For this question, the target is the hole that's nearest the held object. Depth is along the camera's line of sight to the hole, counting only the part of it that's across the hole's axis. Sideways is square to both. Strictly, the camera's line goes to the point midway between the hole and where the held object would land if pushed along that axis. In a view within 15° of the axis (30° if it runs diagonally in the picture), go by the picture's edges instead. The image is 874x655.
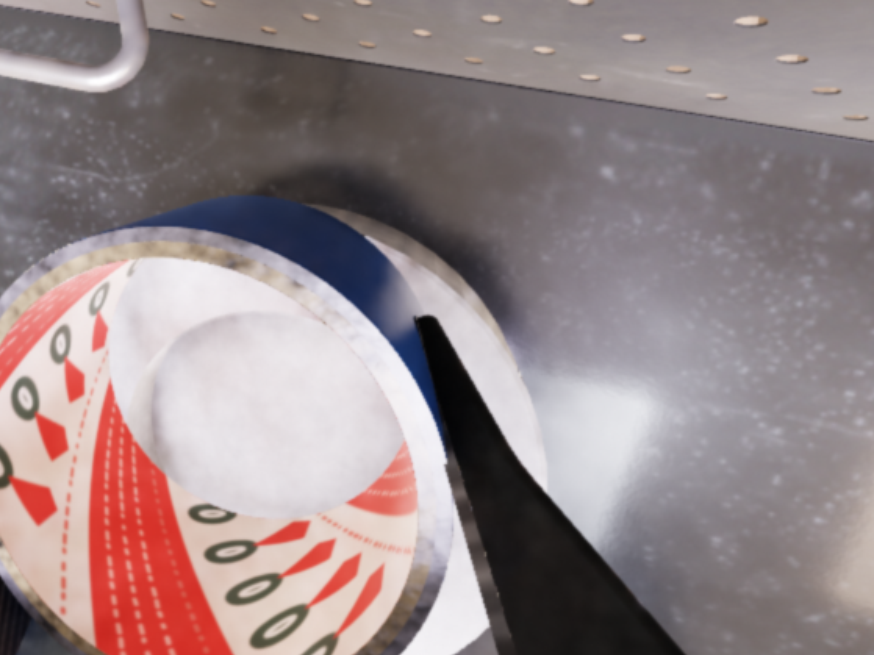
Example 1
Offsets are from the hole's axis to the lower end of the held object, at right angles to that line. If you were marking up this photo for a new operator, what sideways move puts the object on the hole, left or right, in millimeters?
Right, 14.8 mm

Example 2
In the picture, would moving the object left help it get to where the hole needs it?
No

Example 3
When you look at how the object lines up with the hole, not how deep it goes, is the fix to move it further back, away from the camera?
Yes

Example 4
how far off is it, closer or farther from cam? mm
closer, 27.2 mm
